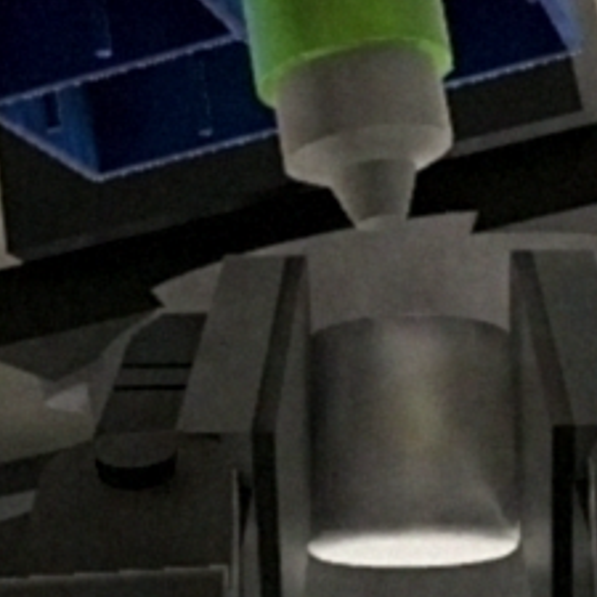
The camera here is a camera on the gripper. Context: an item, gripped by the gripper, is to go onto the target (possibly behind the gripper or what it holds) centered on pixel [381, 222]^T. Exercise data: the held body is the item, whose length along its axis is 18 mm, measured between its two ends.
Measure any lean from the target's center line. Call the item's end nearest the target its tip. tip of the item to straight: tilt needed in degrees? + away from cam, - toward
-1.8°

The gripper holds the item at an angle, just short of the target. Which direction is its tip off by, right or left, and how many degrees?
Right, 9.0 degrees

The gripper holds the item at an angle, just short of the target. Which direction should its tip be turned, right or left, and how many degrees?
Left, 9.0 degrees

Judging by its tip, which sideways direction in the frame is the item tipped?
Right
